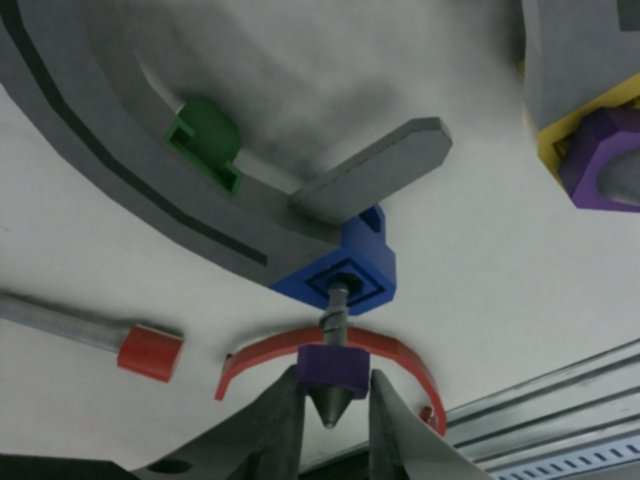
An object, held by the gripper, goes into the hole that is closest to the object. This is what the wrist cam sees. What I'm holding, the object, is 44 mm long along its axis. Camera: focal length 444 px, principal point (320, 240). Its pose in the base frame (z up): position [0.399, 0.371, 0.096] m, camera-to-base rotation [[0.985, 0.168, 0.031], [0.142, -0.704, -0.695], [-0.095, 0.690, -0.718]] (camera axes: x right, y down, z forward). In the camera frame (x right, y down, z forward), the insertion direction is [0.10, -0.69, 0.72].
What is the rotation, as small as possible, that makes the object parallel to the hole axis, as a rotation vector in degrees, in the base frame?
[-17, -3, 0]
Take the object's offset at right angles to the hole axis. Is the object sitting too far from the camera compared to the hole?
No
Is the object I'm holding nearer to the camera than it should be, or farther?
It's nearer than it should be.
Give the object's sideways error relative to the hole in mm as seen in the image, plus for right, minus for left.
-2 mm
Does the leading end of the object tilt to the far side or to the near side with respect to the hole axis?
Near side
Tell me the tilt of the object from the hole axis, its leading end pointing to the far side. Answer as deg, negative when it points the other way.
-17
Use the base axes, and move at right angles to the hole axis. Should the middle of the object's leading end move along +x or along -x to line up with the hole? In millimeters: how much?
2 mm +x
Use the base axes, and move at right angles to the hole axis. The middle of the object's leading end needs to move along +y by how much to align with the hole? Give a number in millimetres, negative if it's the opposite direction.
-2
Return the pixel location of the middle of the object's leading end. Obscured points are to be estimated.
(338, 285)
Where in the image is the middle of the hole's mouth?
(344, 286)
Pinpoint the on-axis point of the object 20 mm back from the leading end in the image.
(334, 344)
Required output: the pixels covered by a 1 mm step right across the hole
3.0
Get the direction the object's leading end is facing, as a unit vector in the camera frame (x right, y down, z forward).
[0.08, -0.87, 0.48]
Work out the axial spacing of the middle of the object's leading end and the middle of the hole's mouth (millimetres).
2
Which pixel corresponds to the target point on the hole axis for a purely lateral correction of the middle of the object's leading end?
(344, 290)
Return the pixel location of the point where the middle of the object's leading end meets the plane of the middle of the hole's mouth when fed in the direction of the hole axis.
(339, 280)
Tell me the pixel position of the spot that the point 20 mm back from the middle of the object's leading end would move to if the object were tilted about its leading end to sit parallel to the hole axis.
(334, 336)
